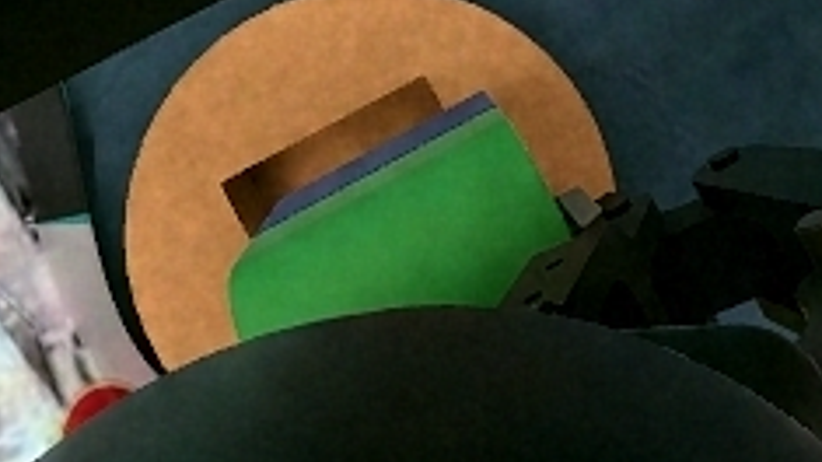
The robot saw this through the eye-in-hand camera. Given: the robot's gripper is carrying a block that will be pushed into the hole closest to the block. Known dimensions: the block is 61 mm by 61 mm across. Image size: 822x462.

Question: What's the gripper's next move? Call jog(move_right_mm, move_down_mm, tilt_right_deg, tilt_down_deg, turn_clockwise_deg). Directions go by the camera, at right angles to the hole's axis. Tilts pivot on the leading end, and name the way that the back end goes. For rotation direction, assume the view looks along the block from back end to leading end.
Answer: jog(-17.1, -1.3, -2, -3, 0)
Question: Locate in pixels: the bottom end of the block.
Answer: (436, 241)
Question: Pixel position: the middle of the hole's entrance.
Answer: (377, 228)
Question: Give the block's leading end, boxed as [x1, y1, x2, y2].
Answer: [279, 88, 587, 395]
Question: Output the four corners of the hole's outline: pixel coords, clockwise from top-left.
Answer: (219, 183), (424, 73), (530, 272), (328, 385)
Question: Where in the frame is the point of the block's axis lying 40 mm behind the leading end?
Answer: (440, 291)
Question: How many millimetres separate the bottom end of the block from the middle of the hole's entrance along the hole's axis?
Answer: Hard to tell when looking along the axis: roughly 0 to 19 mm. A side view would settle it.
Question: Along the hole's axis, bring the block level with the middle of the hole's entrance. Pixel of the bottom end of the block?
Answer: (437, 231)
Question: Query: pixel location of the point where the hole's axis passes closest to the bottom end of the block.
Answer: (372, 238)
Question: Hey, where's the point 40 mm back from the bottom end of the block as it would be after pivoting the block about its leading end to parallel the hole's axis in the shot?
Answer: (433, 281)
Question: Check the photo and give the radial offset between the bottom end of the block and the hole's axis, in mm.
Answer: 17.1 mm
